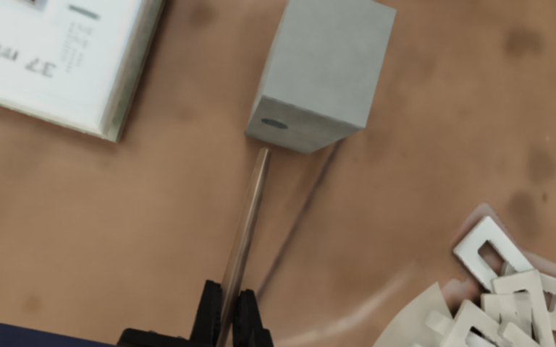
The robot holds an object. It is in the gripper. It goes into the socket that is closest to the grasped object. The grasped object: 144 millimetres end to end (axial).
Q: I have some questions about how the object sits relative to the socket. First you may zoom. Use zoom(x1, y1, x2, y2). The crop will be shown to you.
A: zoom(220, 70, 350, 200)
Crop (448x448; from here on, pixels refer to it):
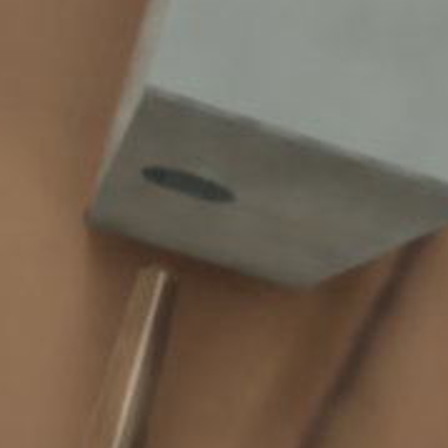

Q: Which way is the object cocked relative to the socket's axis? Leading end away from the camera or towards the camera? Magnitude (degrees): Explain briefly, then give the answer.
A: If it were straight, the object would be seen about 81° from end-on
It's seen about 81° from end-on
Its tail end leans 81 - 81 = 0°
=> 0°

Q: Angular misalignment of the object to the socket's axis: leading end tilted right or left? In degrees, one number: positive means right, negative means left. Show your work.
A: Leading end at [163, 266]
20 mm back along its center line: [124, 412]
If it were straight, that would be at [121, 411]
The difference has a component of 3.7 px right
At about 7.69 px/mm, that's 3.7 / 7.69 = 0.5 mm
Its tail end leans asin(0.5 / 20) = 1° that way, so its leading end points left
=> -1
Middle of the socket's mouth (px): [189, 185]
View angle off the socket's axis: 78°
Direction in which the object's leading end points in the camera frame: [0.25, -0.96, 0.09]
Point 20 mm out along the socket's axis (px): [146, 332]
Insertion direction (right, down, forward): [0.27, -0.96, 0.10]
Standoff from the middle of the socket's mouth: 10.5 mm
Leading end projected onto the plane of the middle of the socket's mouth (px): [185, 191]
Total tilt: 1°
